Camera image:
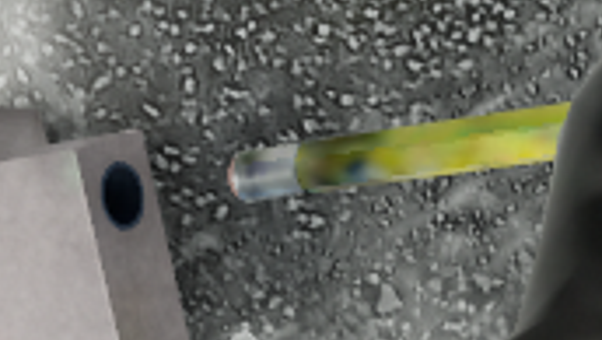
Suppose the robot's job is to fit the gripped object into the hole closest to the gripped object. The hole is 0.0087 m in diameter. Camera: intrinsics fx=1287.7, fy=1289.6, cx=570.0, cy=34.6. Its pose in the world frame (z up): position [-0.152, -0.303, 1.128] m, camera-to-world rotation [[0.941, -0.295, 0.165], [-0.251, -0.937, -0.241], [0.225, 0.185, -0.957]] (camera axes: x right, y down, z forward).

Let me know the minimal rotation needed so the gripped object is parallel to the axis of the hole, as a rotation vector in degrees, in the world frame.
[-1, -1, 2]

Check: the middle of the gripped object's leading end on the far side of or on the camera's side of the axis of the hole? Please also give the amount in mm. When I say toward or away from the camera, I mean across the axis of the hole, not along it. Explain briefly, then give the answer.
Leading end at [238, 180], hole at [123, 195]
Gap along the axis ≈ 16.1 mm
Pushed straight in, it lands at [146, 195]
Its miss has a component of 22.9 px away from the camera
Scale that way ≈ 4.18 px/mm
Offset = 22.9 / 4.18 = 5.5 mm
Final answer: 5.5 mm to the far side

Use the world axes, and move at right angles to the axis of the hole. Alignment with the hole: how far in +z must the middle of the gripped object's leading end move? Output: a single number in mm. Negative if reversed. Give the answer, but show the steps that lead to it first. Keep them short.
Move down in the image ≈ -0.5 mm, along [-0.14, -0.95, 0.28]
Move away from the camera ≈ -5.5 mm, along [0.43, -0.32, -0.85]
z: -0.5 × 0.28 + -5.5 × -0.85 = 4.5 mm
Final answer: 4.5

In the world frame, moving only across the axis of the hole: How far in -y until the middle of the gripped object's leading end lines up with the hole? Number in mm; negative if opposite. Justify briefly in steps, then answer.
Move down in the image ≈ -0.5 mm, along [-0.14, -0.95, 0.28]
Move away from the camera ≈ -5.5 mm, along [0.43, -0.32, -0.85]
y: -0.5 × -0.95 + -5.5 × -0.32 = 2.2 mm
Final answer: -2.2
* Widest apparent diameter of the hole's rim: 59 px
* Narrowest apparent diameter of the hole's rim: 37 px
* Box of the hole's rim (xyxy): [103, 166, 141, 225]
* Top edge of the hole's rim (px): [118, 166]
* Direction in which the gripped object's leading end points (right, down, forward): [-0.95, 0.15, 0.26]
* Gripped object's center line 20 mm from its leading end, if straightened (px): [358, 159]
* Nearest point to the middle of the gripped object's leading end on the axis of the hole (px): [217, 179]
